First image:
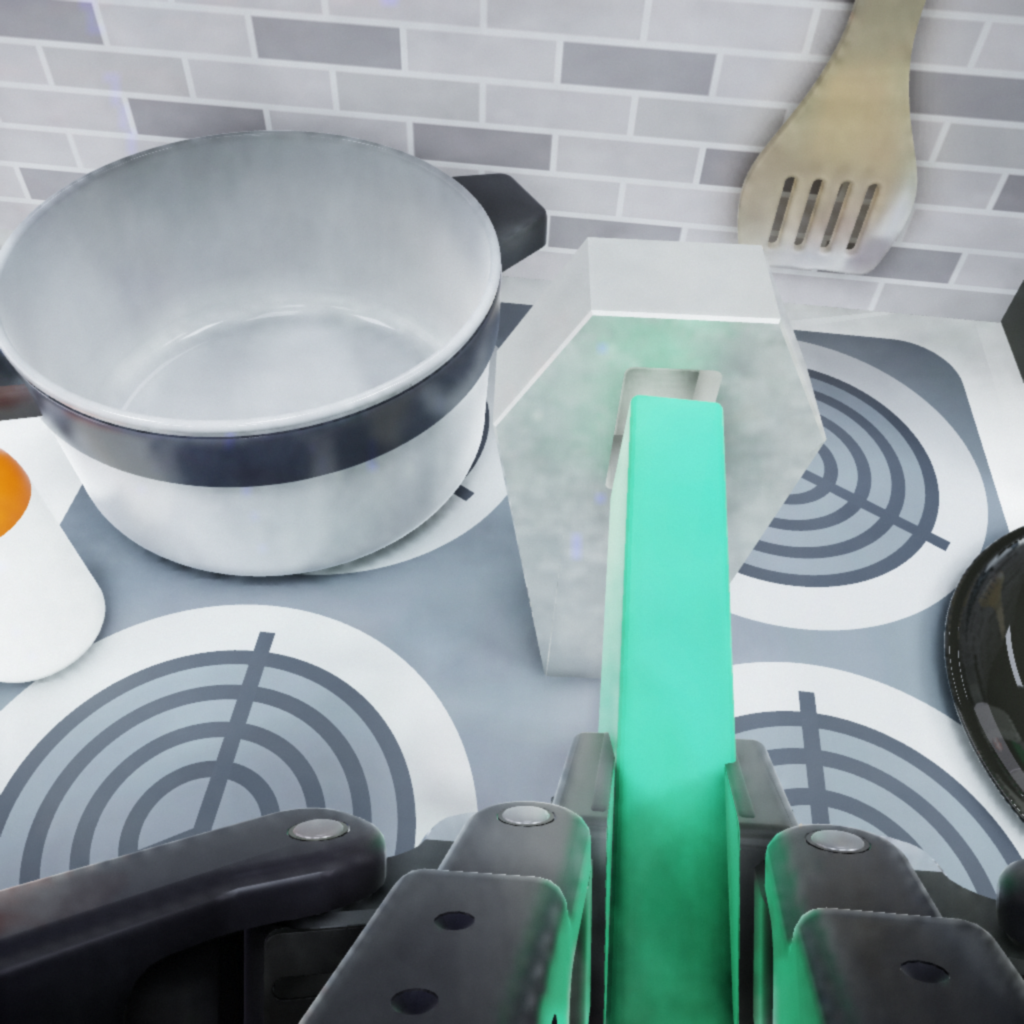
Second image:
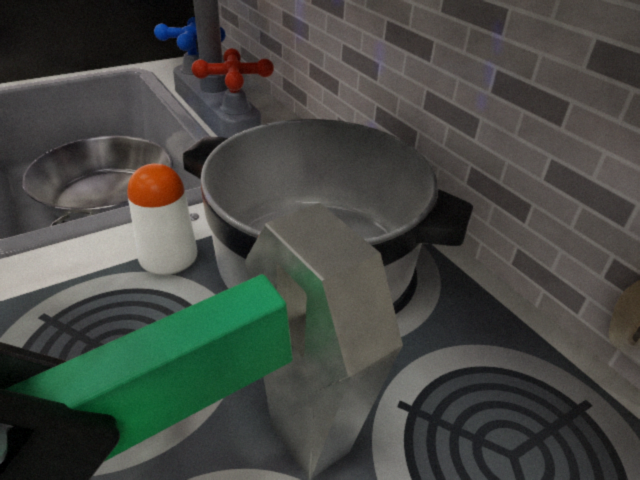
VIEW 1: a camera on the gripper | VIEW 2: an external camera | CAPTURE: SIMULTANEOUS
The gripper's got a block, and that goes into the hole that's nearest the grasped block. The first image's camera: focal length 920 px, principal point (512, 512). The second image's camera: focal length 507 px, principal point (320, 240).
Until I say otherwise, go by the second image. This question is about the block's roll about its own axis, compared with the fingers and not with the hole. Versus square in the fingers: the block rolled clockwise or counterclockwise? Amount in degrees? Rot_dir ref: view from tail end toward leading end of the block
Clockwise, 9°
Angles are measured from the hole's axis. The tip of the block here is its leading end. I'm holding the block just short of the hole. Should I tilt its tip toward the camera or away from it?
Away from the camera.
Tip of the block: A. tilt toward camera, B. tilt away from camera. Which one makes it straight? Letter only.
B
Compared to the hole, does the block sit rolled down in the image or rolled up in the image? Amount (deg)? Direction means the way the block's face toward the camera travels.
0°
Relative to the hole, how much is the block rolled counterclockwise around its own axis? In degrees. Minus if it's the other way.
0
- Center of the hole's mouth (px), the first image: (660, 434)
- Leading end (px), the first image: (663, 451)
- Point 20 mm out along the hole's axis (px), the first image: (669, 523)
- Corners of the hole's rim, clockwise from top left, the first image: (625, 366), (724, 371), (690, 492), (604, 489)
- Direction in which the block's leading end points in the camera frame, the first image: [0.10, -0.81, 0.57]
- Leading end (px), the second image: (279, 317)
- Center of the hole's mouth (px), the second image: (290, 312)
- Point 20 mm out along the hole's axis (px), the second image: (233, 340)
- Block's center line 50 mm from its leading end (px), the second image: (116, 398)
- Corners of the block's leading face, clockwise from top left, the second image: (263, 270), (287, 302), (294, 362), (272, 330)
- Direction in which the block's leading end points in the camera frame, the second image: [0.85, -0.37, 0.37]
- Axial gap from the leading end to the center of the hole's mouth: 4.1 mm
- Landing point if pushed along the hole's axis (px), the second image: (291, 312)
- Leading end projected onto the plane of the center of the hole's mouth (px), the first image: (661, 434)
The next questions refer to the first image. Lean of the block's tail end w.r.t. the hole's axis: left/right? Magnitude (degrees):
Left, 5°
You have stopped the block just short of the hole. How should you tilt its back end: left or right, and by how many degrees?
Right, 5°
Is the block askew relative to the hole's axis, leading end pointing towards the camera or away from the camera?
Towards
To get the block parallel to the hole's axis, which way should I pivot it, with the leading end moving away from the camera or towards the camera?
Away
